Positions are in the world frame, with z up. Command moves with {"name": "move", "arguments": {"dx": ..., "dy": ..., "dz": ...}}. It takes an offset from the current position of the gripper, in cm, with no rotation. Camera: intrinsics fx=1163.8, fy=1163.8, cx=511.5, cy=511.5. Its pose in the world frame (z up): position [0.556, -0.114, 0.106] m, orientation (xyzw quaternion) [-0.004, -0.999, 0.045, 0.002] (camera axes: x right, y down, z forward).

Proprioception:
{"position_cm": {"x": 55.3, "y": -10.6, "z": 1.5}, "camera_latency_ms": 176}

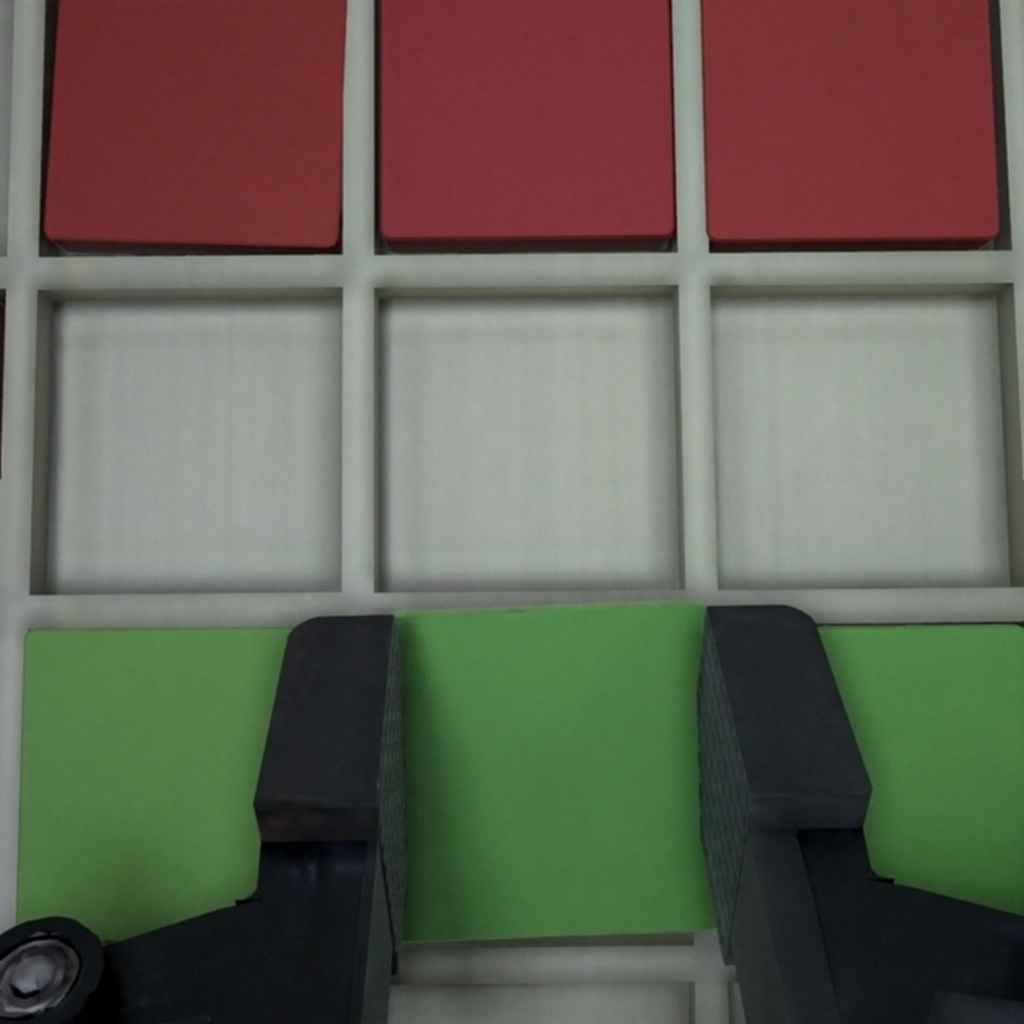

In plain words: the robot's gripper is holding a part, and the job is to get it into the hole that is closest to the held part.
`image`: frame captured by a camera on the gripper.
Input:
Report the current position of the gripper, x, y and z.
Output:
{"x": 55.3, "y": -10.6, "z": 1.5}
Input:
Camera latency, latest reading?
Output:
176 ms
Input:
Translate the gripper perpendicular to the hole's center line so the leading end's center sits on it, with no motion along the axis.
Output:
{"name": "move", "arguments": {"dx": 0.1, "dy": 0.2, "dz": 0.0}}
